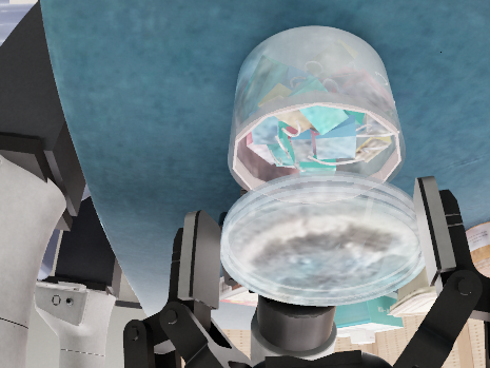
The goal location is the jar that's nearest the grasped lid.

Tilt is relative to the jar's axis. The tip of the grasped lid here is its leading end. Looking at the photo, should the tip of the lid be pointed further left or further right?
It should be pointed further left.

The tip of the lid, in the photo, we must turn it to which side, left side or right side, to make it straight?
left

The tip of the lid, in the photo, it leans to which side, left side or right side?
right

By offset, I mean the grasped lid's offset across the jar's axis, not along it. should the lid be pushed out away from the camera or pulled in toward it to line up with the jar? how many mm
pulled in toward the camera, 4.2 mm

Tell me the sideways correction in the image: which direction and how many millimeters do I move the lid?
Left, 1.2 mm

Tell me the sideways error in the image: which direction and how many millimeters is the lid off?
Right, 1.2 mm

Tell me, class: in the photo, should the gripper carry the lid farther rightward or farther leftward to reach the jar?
It should carry it farther leftward.

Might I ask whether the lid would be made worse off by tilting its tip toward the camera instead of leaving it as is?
No

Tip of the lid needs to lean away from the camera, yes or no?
No

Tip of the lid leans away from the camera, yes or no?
Yes
